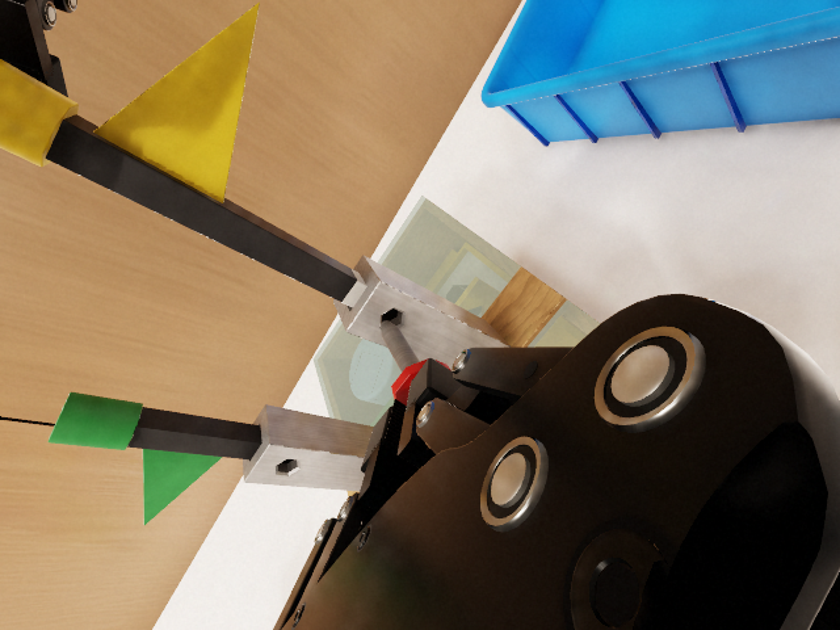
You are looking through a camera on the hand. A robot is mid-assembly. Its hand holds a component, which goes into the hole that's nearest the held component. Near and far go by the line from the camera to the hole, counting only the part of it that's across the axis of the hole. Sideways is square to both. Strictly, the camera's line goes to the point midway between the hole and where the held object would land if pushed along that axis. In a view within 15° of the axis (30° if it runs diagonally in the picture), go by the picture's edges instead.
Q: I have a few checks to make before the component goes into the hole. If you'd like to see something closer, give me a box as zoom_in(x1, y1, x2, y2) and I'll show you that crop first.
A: zoom_in(320, 270, 460, 410)
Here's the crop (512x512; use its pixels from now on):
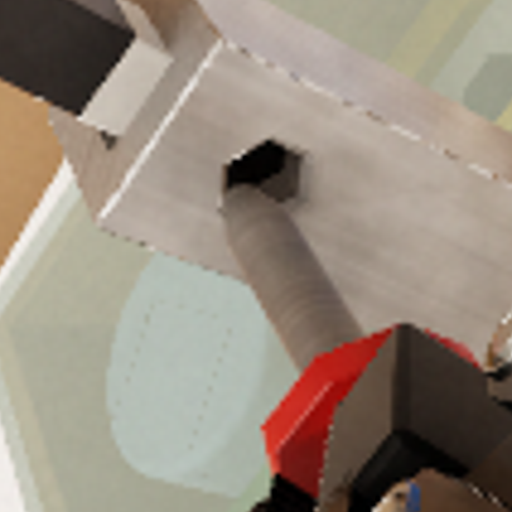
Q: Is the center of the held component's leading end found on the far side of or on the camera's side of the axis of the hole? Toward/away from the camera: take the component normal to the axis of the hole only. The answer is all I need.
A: Camera's side
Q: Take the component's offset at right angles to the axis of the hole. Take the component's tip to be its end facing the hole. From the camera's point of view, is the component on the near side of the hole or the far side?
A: The near side.
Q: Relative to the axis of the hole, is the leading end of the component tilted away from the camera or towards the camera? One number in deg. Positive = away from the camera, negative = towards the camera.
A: -4
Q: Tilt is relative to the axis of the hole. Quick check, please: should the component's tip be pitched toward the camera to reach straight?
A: No
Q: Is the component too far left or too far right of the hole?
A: left
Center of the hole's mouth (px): [266, 183]
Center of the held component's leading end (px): [239, 198]
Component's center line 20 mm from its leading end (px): [329, 349]
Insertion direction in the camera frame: [-0.39, -0.52, 0.76]
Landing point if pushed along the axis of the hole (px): [232, 186]
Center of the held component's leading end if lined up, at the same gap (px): [273, 194]
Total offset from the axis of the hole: 3.2 mm
